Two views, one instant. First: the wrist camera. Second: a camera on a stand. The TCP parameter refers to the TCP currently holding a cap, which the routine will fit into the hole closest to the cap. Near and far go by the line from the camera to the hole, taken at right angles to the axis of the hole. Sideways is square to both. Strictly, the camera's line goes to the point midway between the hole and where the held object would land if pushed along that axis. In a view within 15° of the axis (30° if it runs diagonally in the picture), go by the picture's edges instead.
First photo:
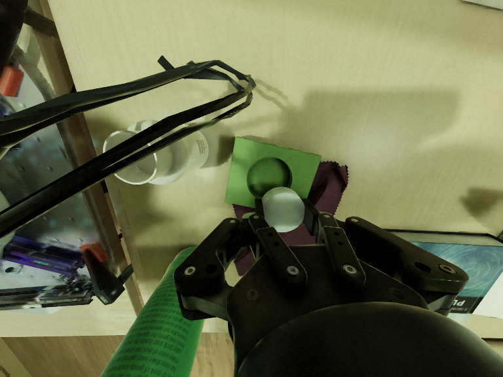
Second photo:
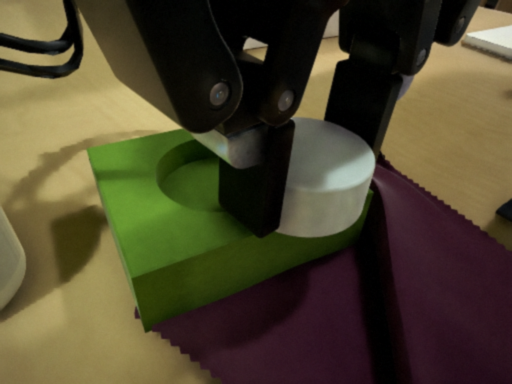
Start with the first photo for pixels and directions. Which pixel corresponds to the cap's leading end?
[280, 205]

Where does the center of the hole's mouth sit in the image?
[269, 180]

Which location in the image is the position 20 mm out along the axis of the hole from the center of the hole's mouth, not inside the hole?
[271, 185]

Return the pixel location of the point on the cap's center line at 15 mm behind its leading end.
[282, 212]

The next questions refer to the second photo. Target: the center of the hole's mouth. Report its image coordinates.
[220, 169]

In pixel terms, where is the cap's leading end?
[299, 192]

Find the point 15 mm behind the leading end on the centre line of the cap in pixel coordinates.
[305, 156]

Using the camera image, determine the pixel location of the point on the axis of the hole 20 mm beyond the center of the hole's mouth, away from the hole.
[219, 122]

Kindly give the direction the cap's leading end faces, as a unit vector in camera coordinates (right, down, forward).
[-0.06, 0.78, 0.62]

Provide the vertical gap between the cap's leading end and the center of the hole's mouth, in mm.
1.2 mm

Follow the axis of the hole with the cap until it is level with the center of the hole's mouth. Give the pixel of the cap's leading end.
[298, 195]

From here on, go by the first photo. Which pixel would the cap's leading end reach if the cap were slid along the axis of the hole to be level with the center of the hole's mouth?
[280, 205]

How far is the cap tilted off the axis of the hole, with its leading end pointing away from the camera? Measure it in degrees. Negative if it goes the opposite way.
0

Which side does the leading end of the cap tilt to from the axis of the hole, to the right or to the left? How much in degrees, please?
Left, 1 deg

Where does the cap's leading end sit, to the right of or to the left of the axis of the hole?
Right

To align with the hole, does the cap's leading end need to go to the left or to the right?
Left

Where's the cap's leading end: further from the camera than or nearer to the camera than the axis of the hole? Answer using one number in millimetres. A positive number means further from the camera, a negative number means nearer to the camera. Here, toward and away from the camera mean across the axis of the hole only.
31.7

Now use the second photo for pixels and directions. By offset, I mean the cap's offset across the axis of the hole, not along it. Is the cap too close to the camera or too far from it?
Too close
